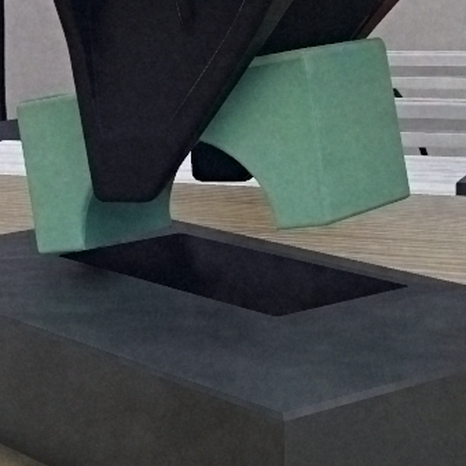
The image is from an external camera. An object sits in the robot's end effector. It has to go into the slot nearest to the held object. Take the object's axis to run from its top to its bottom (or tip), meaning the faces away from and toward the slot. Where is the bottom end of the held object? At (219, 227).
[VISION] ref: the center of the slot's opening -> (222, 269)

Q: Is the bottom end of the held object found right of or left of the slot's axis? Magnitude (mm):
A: left, 0.4 mm
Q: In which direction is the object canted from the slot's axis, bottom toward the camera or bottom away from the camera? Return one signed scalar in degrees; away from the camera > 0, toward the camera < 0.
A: -6.7
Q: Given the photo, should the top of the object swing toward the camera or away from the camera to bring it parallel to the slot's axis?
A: toward
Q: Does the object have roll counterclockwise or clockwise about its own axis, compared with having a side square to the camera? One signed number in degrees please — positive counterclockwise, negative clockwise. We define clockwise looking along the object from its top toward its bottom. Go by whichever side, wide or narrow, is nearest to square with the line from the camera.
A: -32.3
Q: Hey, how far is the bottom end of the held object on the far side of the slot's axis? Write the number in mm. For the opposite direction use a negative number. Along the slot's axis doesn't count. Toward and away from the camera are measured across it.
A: -5.0
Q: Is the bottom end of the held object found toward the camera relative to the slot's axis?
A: yes
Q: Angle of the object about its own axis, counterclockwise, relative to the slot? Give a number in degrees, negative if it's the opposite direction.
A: 18.4
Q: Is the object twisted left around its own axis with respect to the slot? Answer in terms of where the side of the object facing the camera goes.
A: no
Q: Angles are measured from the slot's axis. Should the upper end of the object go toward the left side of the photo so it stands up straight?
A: No
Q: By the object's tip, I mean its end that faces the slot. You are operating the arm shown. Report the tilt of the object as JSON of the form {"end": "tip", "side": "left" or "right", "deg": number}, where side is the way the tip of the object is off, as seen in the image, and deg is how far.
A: {"end": "tip", "side": "right", "deg": 8.5}
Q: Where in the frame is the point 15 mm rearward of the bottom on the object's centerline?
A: (205, 144)
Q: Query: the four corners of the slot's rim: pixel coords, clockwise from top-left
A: (56, 255), (180, 232), (410, 286), (276, 317)
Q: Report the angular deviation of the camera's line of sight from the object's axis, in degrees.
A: 85.0 degrees
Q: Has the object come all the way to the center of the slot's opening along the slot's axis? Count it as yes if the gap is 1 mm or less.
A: no
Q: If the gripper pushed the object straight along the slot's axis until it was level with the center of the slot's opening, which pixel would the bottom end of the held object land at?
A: (220, 276)
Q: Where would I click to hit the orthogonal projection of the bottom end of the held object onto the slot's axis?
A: (222, 221)
